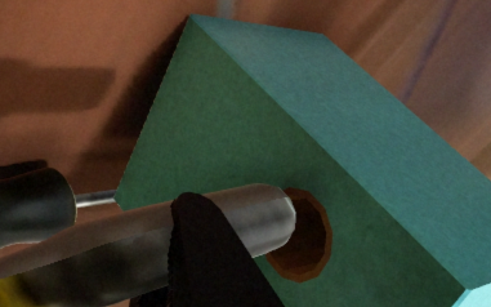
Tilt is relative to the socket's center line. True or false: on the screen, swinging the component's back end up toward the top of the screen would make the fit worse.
False
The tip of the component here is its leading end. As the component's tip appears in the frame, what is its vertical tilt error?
Tip tilted up
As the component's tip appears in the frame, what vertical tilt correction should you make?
Tip tilted down
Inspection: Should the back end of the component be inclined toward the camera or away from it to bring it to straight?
The back end should be inclined 1.6° away from the camera.
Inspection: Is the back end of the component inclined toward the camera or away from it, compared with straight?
The back end is inclined 1.6° toward the camera.
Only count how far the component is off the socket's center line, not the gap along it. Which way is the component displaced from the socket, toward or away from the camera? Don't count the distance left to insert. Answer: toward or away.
toward
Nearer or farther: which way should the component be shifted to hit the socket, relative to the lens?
Farther
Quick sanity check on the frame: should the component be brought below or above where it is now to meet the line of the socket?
Below
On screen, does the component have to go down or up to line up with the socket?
Down
